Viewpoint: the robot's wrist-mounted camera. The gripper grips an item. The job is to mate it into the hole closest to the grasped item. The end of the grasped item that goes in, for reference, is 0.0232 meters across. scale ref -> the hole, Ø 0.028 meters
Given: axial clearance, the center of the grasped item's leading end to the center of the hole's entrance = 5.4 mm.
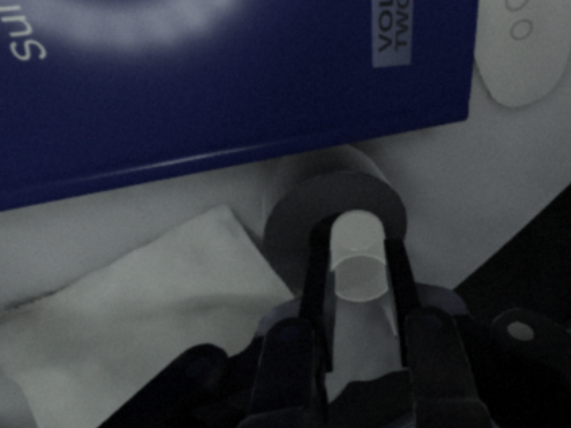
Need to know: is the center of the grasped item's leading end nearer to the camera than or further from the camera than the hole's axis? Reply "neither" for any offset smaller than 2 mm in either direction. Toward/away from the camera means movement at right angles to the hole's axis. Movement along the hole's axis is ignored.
Nearer
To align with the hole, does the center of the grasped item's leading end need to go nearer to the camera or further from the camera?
Further
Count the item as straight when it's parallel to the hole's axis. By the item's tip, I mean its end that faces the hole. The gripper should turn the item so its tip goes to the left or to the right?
So the tip goes to the left.
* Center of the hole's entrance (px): [339, 238]
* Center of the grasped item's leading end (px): [357, 230]
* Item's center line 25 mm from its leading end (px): [359, 271]
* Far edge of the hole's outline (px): [348, 260]
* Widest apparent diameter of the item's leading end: 52 px
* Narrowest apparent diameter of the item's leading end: 42 px
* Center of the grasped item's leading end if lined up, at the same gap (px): [341, 245]
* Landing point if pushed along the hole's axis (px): [354, 224]
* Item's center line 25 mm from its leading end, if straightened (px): [374, 268]
